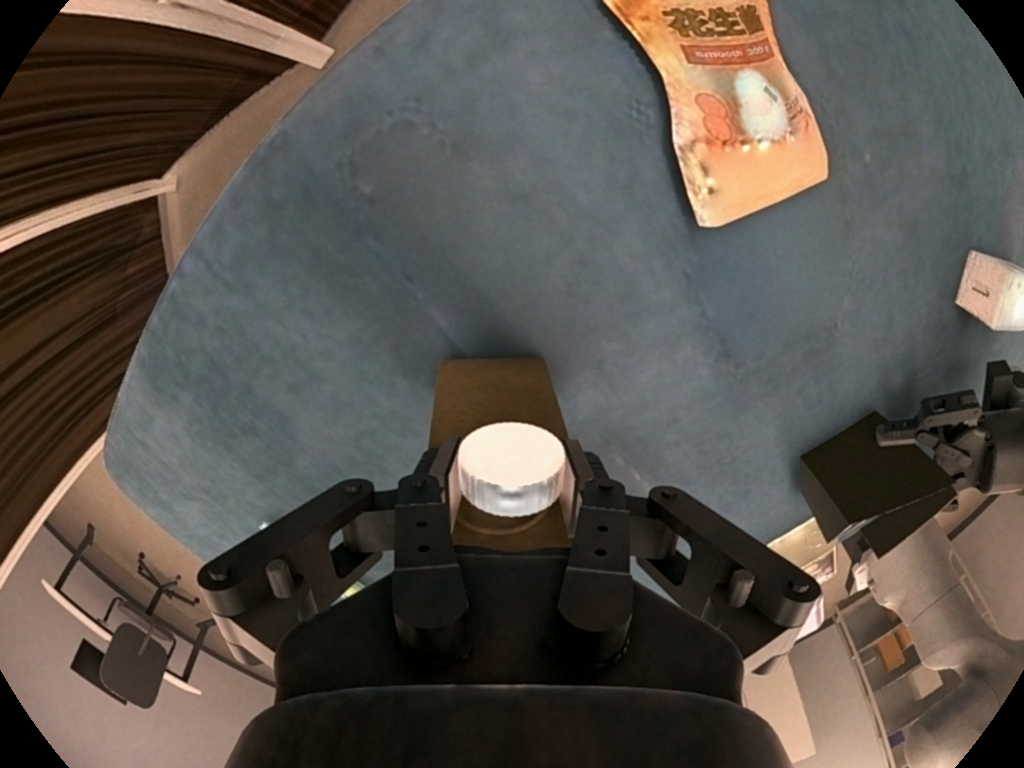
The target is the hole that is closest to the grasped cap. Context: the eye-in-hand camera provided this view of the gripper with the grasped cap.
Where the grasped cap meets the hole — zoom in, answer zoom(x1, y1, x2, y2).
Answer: zoom(370, 410, 580, 620)
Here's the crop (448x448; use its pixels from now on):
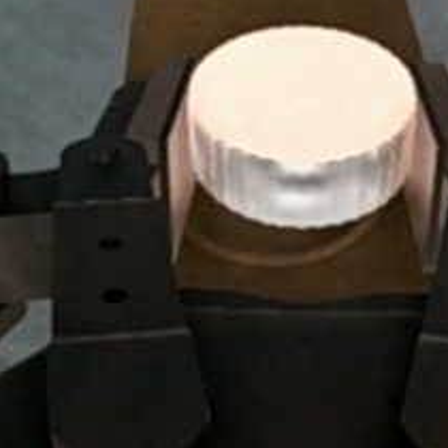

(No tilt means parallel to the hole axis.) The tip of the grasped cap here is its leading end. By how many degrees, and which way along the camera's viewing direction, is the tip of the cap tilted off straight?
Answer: 5° toward the camera

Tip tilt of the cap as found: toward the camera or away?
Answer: As found, the tip is tilted 5° toward the camera.

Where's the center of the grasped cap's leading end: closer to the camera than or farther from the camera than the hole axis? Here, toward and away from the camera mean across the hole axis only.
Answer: closer

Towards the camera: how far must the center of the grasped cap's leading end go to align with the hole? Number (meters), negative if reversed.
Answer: -0.005
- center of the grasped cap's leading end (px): [301, 149]
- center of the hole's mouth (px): [273, 173]
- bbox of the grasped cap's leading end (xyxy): [190, 84, 411, 228]
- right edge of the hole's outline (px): [377, 173]
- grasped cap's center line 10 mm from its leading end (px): [302, 105]
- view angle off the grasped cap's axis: 49°
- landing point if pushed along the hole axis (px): [300, 193]
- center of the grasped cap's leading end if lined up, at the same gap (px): [273, 129]
